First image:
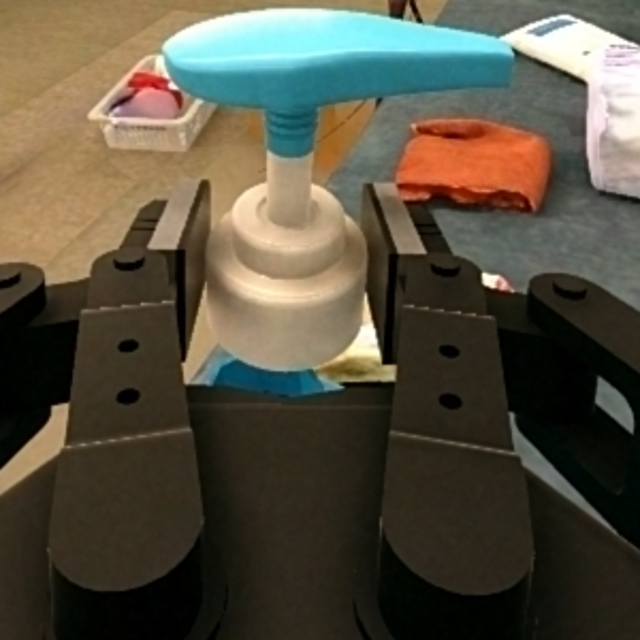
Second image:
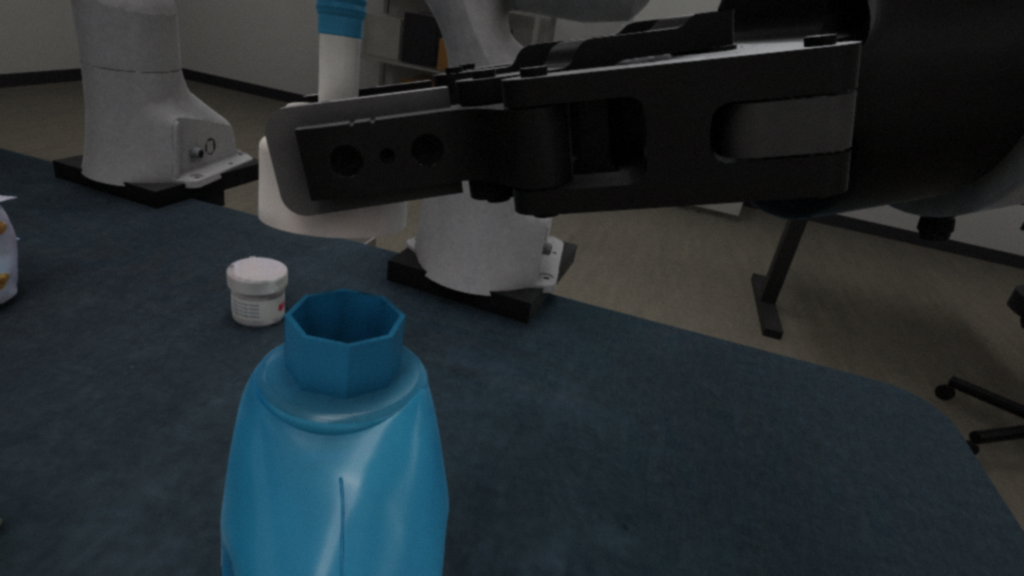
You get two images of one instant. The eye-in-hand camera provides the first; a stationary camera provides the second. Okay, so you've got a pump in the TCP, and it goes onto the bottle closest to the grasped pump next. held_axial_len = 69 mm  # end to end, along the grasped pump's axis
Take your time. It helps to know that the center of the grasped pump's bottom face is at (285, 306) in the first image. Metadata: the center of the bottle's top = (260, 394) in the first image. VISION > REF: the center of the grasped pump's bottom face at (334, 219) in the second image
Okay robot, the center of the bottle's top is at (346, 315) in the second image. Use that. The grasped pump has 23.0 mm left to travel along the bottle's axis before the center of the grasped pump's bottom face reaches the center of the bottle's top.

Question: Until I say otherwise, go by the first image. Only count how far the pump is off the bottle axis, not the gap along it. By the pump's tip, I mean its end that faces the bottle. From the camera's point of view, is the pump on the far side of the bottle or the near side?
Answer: The far side
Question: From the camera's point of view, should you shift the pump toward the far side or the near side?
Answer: The near side
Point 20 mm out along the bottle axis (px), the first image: (250, 333)
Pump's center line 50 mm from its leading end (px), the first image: (291, 114)
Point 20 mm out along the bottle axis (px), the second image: (350, 243)
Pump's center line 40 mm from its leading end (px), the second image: (340, 50)
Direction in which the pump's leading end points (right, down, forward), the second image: [-0.12, 0.94, 0.32]
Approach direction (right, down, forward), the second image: [-0.16, 0.89, 0.43]
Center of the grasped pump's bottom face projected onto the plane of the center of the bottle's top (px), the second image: (332, 299)
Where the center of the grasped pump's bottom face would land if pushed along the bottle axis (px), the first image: (294, 376)
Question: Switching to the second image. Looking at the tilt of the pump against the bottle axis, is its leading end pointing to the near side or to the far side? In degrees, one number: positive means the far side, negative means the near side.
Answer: -7.3
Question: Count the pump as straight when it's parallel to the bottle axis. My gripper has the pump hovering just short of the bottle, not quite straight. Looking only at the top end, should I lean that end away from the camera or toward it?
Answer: Toward the camera.
